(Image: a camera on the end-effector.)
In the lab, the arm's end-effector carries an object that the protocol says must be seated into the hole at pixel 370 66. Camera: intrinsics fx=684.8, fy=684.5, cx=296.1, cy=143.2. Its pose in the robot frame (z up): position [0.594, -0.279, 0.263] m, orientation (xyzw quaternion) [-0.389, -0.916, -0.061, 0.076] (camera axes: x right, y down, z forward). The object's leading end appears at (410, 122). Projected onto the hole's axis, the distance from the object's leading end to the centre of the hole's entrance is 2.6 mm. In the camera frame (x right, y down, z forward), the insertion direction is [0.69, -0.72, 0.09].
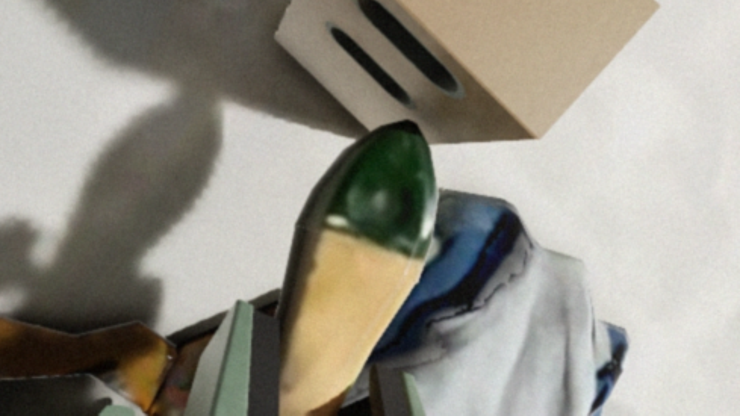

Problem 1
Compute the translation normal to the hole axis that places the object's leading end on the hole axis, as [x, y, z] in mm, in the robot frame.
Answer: [0.0, -20.2, 1.4]
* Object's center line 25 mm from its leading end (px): (377, 201)
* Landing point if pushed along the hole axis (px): (416, 116)
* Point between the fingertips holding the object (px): (308, 371)
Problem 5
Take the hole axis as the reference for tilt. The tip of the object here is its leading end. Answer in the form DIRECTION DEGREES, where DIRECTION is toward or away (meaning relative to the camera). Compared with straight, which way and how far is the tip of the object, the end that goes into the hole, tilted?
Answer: away 7
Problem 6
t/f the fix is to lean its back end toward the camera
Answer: false
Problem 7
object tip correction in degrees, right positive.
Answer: 19
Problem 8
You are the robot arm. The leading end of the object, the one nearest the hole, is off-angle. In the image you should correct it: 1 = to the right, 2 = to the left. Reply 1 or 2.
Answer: 1
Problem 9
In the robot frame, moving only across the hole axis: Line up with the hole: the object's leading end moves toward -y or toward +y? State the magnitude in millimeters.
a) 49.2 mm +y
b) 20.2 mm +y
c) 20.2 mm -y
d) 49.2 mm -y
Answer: c
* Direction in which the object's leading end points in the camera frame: [0.41, -0.89, 0.22]
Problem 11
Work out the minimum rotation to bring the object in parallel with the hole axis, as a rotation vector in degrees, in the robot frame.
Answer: [0, 11, -17]
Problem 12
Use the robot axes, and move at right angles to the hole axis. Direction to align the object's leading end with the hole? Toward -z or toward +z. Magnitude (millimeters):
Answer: +z, 1.4 mm
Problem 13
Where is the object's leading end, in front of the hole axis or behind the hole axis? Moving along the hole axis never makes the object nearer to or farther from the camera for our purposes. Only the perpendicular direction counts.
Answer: Behind
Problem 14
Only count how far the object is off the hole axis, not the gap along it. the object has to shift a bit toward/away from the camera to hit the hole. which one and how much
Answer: toward, 5.9 mm
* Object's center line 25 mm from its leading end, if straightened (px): (351, 186)
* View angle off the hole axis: 76 deg
